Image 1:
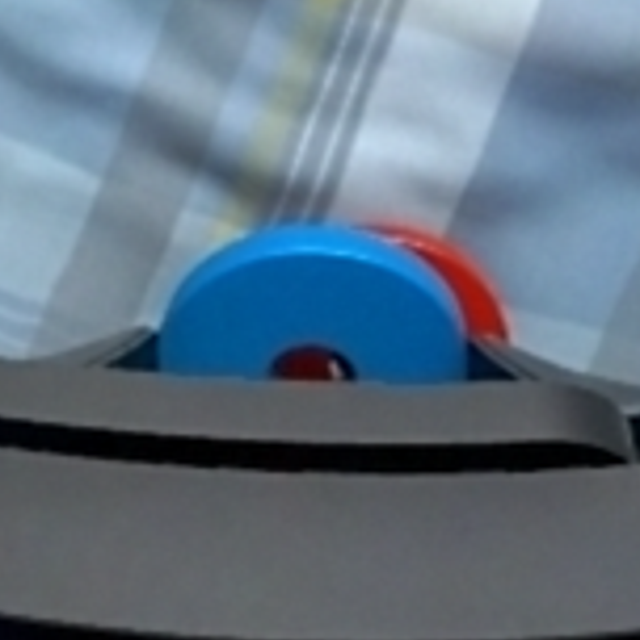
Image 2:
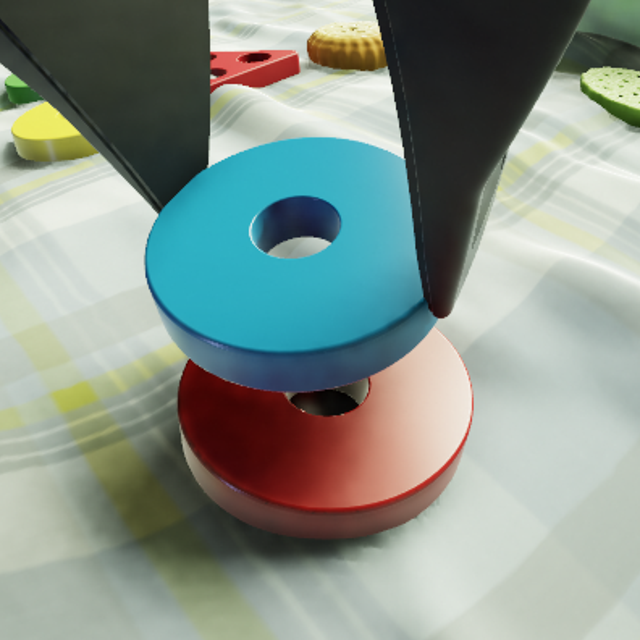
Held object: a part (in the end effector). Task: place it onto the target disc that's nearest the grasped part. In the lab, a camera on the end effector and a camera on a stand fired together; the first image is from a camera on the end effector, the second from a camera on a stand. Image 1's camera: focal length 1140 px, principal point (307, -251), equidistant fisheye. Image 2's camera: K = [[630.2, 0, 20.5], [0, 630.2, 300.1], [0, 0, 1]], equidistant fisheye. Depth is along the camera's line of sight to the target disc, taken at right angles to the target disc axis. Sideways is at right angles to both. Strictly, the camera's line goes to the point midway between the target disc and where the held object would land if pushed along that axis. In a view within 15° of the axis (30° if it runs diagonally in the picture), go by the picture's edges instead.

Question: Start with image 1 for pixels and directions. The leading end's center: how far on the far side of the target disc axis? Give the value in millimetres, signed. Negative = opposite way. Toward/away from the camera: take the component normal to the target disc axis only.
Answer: -8
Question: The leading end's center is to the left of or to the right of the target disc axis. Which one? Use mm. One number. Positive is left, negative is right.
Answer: 9
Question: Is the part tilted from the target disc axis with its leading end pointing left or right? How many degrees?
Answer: Left, 1°
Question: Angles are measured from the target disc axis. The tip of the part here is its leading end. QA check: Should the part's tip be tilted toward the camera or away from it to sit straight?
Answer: The tip should be tilted 11° away from the camera.
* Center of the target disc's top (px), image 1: (371, 364)
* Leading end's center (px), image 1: (312, 351)
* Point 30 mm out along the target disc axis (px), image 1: (375, 449)
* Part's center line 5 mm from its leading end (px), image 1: (311, 369)
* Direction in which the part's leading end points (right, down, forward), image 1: [0.03, -0.06, 1.00]
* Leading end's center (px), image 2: (302, 267)
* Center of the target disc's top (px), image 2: (326, 382)
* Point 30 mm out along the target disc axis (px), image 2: (327, 198)
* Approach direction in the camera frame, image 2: [0.28, 0.79, 0.54]
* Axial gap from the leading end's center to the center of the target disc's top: 12 mm
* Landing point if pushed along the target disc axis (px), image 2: (303, 332)
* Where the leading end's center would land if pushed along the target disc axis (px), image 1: (315, 321)
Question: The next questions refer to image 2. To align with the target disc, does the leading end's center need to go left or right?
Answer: Right
